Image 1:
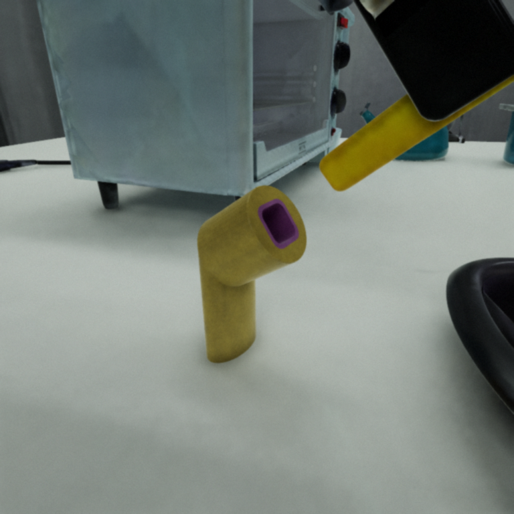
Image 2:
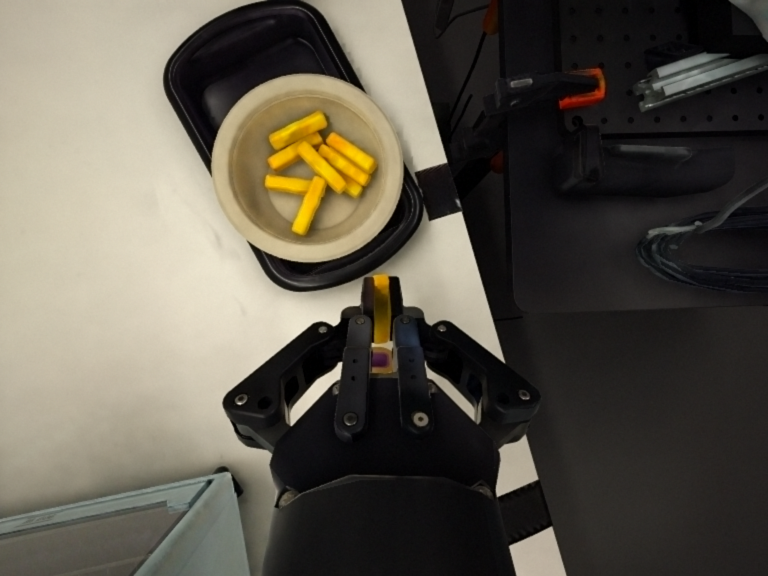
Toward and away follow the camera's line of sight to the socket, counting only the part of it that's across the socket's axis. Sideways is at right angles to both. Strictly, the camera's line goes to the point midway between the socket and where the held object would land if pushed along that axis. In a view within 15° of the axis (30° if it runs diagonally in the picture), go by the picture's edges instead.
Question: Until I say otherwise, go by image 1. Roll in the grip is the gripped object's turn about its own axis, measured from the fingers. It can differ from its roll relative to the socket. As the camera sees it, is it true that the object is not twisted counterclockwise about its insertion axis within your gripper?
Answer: No

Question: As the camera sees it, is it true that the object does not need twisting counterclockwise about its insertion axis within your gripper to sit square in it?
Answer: Yes

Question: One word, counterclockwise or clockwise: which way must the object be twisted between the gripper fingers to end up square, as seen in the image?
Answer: clockwise

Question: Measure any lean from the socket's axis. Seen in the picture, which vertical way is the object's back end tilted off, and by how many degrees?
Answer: Up, 4°

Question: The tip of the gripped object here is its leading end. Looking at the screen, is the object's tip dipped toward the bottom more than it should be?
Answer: Yes

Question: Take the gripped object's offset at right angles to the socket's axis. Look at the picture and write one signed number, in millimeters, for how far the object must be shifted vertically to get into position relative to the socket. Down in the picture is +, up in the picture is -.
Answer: +5 mm

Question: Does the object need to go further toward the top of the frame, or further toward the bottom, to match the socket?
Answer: Further toward the bottom

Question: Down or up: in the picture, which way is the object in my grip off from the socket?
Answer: up

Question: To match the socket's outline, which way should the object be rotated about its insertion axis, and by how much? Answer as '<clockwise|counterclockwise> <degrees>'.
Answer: clockwise 7
